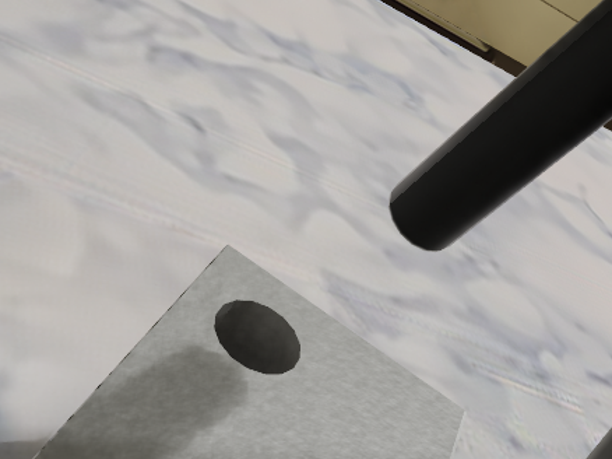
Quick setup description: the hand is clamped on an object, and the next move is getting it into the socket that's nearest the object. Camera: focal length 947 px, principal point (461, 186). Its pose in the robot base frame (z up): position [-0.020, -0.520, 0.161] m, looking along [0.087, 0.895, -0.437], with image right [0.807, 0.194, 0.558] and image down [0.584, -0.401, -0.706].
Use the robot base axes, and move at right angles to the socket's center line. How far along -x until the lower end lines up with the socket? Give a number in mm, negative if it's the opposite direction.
9.1

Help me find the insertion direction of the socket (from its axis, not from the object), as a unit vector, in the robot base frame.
[0.00, 0.00, -1.00]

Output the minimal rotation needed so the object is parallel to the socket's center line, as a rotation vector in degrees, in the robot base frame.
[-11, -9, 0]

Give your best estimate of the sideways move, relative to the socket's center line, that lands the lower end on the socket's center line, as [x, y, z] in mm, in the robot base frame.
[-9.1, -0.6, 0.0]

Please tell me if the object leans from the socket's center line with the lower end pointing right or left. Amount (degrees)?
Left, 9°

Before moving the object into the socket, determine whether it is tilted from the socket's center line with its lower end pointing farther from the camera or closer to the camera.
Farther

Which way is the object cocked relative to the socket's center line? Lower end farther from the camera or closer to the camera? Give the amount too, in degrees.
Farther, 11°

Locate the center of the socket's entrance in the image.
(258, 336)

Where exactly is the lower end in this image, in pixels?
(419, 218)

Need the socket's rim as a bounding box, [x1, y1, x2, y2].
[214, 300, 300, 374]

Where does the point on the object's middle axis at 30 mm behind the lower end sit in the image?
(556, 103)

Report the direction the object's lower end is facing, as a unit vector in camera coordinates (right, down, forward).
[-0.63, 0.52, 0.58]

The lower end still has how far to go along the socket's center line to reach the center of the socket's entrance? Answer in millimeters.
35.5 mm

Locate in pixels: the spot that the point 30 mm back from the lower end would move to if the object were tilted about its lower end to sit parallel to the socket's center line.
(538, 66)

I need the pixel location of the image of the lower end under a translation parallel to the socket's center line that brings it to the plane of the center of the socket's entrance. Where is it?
(304, 365)

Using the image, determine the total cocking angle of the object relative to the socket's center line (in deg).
14°
